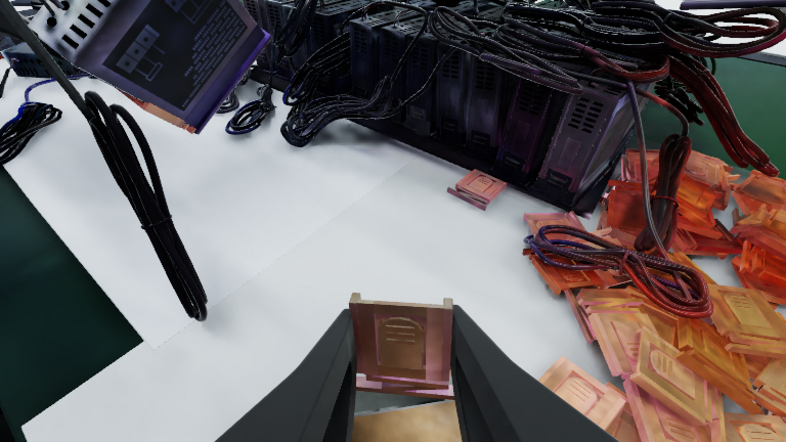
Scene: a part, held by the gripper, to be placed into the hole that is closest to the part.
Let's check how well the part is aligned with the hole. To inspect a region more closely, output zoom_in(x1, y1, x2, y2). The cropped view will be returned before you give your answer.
zoom_in(280, 202, 520, 442)
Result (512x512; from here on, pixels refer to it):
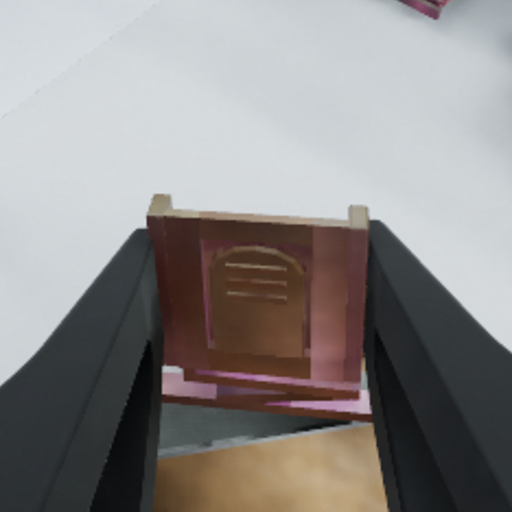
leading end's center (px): (262, 400)
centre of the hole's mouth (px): (244, 414)
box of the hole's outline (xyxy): [123, 372, 368, 460]
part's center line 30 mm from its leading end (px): (257, 246)
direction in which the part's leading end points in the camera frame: [0.03, 0.90, 0.44]
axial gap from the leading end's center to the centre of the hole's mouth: 3.2 mm
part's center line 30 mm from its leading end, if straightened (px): (257, 246)
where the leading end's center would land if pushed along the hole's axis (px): (262, 415)
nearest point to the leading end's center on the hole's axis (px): (243, 400)

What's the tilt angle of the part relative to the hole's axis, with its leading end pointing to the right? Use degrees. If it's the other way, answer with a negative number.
0

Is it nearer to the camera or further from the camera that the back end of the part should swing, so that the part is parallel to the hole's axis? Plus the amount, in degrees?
0 degrees

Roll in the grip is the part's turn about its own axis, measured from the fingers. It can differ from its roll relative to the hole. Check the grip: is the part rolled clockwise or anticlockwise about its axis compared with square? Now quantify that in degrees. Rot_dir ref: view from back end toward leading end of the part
clockwise, 8 degrees

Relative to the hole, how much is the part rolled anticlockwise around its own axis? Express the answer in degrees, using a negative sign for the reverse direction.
-16

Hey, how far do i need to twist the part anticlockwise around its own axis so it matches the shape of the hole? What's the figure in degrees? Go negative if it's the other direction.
16
